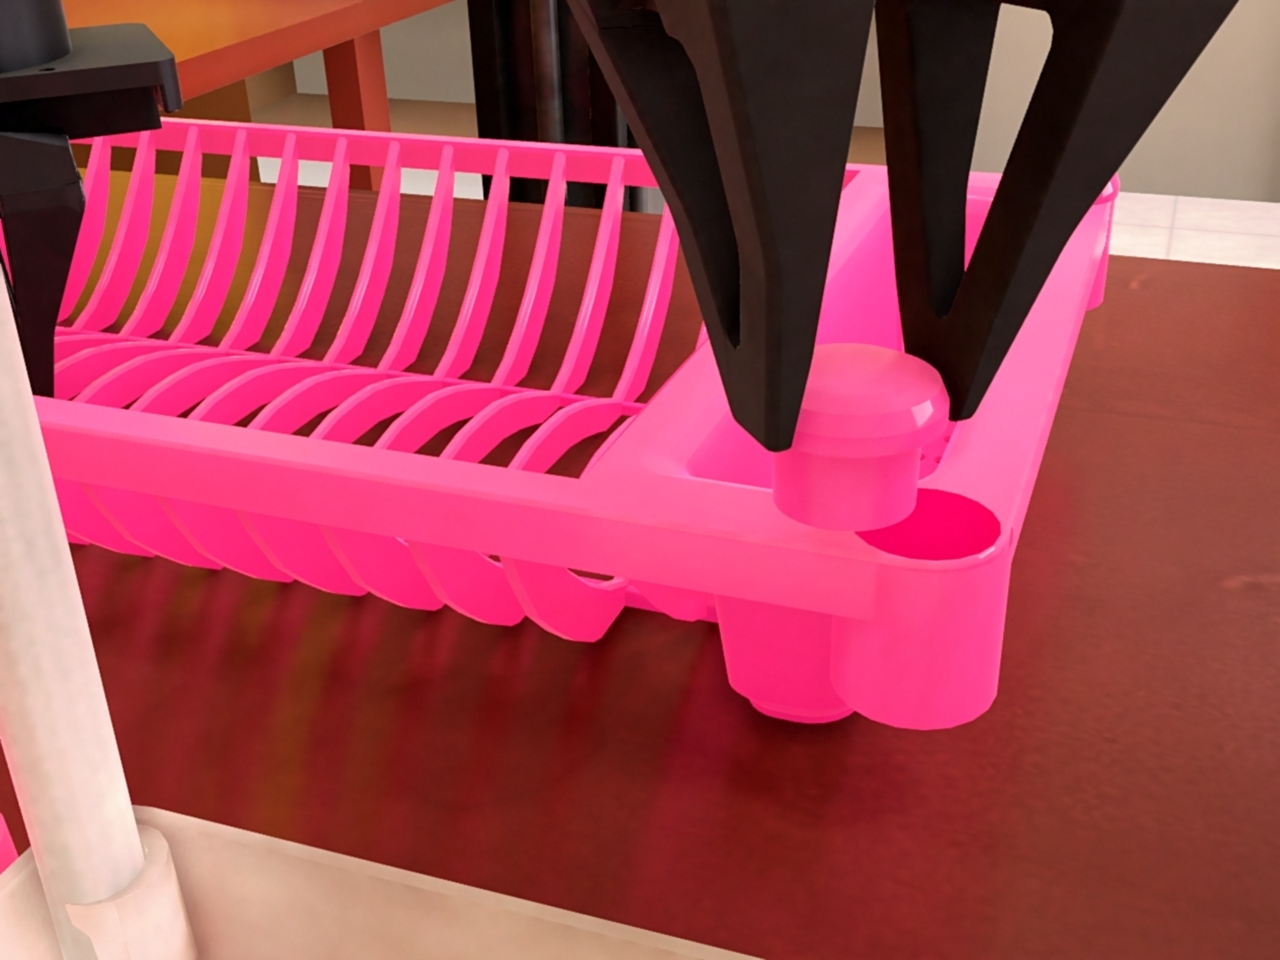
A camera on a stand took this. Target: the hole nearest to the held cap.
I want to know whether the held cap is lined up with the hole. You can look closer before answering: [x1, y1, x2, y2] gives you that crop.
[530, 230, 1110, 810]
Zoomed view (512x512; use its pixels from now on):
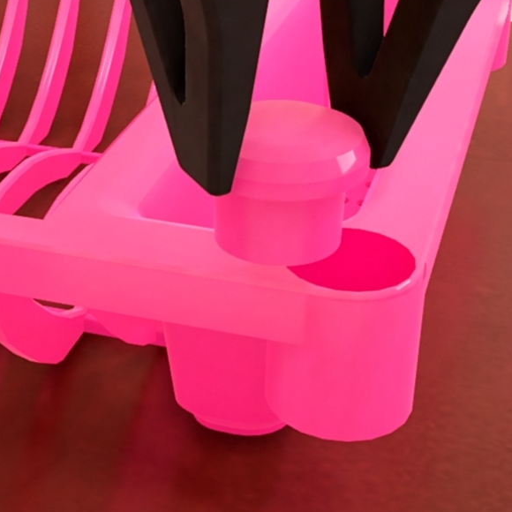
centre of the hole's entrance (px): [348, 259]
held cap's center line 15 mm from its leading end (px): [280, 157]
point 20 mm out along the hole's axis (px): [355, 160]
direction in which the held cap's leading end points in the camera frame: [0.02, 0.89, 0.45]
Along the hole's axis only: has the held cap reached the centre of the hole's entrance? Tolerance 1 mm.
no
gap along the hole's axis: 9.0 mm
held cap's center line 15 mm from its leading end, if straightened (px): [280, 158]
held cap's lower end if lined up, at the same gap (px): [351, 215]
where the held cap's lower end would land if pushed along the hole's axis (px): [275, 280]
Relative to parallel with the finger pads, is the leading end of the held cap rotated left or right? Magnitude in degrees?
0 degrees
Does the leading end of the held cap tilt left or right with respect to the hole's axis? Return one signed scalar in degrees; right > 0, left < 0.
0
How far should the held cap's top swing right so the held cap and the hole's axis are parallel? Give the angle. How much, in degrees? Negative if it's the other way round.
0
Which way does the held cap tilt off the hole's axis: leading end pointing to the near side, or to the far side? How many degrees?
1 degree to the near side
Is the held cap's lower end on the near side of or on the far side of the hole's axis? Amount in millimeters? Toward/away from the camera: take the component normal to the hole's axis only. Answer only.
9.4 mm to the near side
